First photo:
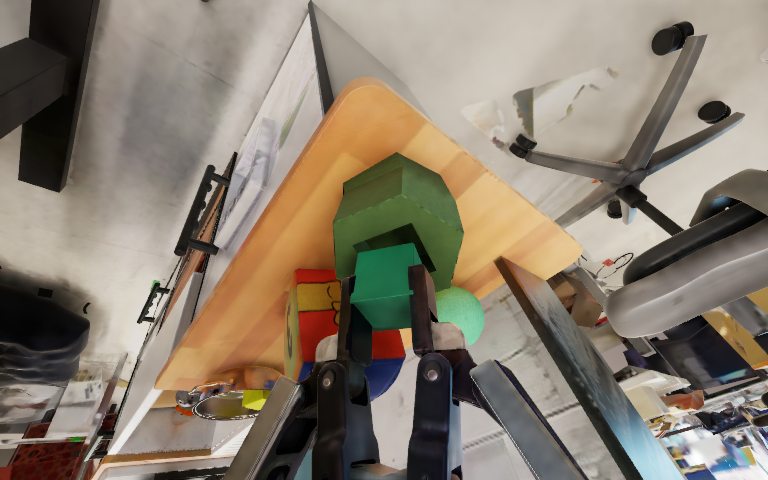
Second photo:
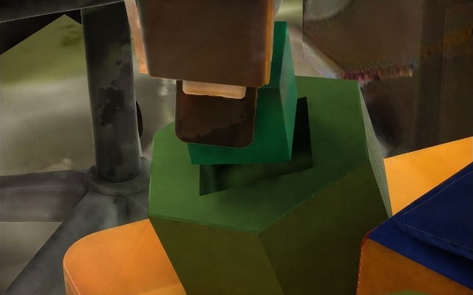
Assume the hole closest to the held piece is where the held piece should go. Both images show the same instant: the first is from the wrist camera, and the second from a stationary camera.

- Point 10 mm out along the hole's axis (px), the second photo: (244, 119)
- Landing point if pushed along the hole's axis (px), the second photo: (252, 145)
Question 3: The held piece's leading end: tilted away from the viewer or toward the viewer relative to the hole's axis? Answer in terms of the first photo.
Toward
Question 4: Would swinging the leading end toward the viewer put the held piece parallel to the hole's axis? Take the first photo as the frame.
No
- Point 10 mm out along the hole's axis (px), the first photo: (394, 270)
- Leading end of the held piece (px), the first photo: (394, 265)
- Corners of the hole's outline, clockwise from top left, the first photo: (351, 245), (411, 222), (436, 270), (381, 288)
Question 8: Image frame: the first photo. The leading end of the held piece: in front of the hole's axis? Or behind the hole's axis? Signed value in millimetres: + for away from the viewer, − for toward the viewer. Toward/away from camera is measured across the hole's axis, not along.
-1
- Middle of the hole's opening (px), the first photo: (395, 258)
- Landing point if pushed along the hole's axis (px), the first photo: (394, 257)
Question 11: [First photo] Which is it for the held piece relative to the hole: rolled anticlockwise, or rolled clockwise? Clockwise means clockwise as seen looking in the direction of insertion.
Clockwise
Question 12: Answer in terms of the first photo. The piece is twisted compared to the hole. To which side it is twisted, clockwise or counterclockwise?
Clockwise
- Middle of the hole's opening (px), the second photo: (254, 144)
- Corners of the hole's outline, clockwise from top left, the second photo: (200, 124), (306, 96), (313, 167), (199, 196)
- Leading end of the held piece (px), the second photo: (245, 129)
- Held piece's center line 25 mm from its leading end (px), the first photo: (391, 307)
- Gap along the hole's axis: 6 mm
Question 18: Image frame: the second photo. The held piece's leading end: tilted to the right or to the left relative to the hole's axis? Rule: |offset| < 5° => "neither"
Left
